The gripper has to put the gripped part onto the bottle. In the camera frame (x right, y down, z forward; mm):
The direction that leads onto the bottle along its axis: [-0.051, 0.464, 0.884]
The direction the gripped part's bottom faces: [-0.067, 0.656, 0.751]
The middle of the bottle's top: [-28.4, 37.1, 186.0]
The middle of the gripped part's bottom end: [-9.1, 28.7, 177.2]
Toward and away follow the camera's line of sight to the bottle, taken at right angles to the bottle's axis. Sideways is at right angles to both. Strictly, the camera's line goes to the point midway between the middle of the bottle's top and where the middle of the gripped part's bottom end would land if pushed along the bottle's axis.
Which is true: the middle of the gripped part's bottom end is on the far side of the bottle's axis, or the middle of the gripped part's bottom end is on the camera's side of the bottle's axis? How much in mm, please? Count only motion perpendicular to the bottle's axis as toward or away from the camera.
0.0 mm

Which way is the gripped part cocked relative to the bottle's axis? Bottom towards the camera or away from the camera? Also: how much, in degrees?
Towards, 13 deg

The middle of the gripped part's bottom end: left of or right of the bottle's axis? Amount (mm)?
Right, 19.0 mm

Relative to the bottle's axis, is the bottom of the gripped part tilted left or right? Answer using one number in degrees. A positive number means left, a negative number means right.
3
